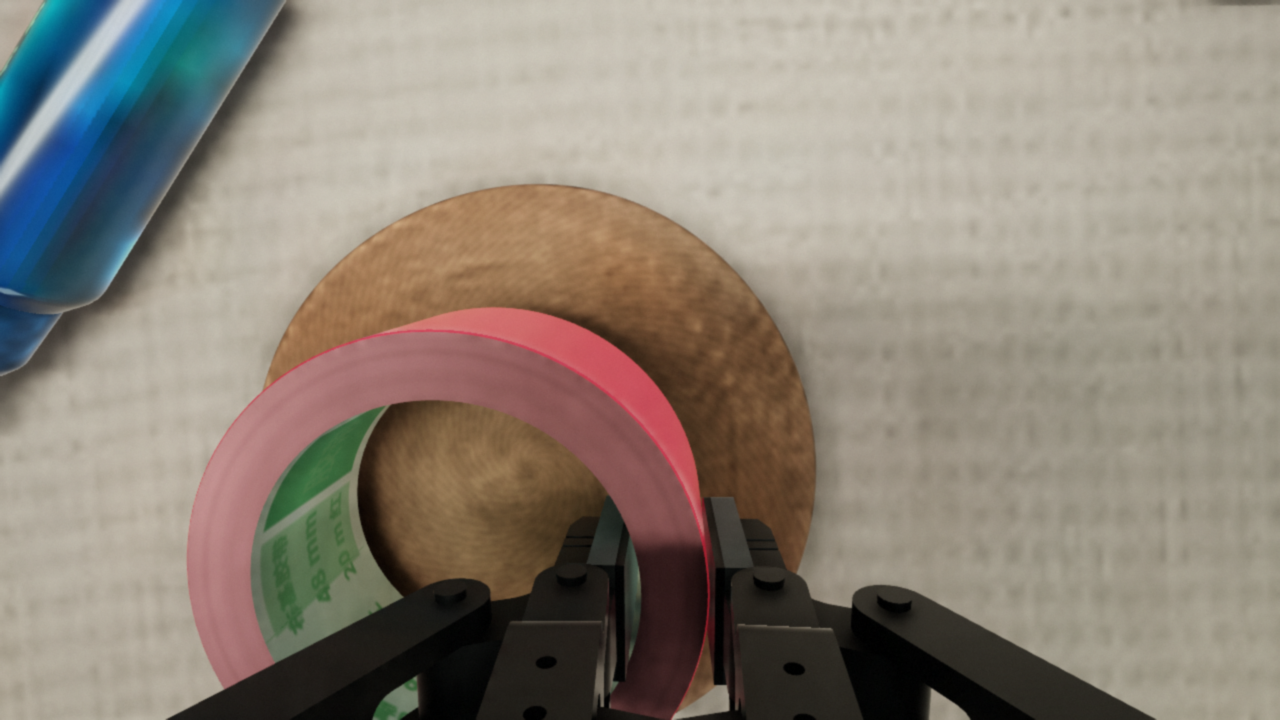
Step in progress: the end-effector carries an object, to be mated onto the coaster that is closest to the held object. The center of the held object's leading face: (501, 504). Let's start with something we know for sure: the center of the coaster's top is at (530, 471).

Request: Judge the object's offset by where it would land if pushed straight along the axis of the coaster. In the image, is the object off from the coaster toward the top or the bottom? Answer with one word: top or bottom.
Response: bottom

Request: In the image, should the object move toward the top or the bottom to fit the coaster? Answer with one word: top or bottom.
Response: top

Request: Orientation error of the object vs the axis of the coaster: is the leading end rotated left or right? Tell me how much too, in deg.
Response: right, 1°

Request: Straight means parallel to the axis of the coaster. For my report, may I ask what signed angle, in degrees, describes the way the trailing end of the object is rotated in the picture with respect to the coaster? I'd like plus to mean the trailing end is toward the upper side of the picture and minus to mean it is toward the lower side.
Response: -7°

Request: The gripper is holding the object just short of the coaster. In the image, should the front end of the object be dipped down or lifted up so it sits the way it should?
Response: down

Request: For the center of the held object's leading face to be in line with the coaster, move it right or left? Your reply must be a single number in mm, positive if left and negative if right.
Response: -4.7

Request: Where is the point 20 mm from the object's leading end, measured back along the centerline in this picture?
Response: (480, 536)

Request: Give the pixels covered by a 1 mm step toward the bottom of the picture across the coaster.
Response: 3.6

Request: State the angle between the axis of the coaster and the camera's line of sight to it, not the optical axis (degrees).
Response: 16°

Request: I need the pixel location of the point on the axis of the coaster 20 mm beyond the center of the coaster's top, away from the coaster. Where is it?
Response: (515, 487)

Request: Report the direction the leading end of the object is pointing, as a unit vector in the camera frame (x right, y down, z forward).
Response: [0.05, -0.16, 0.99]

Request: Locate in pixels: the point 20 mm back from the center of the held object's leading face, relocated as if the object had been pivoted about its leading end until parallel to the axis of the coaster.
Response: (481, 526)

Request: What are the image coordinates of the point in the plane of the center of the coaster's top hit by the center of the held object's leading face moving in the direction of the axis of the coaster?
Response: (513, 491)

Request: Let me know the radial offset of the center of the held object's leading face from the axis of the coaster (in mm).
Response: 7.4 mm
